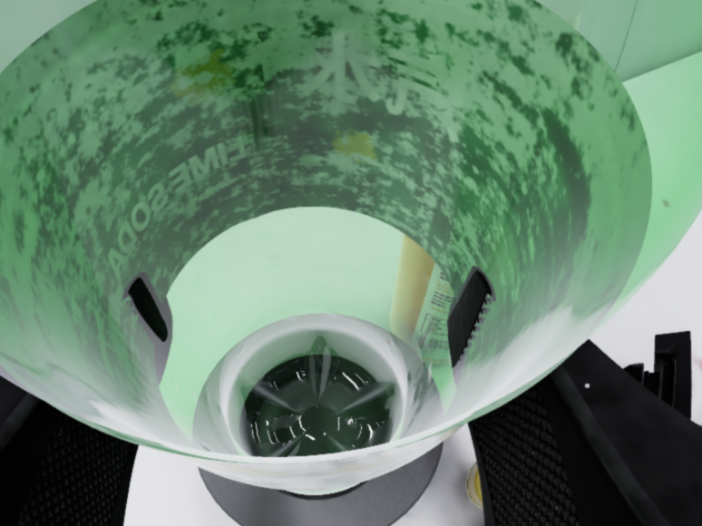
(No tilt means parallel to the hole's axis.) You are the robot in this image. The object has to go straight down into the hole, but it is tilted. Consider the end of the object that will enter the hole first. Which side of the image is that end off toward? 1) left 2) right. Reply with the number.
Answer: 1
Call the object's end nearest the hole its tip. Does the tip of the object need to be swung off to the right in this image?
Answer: Yes.
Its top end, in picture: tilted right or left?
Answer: right
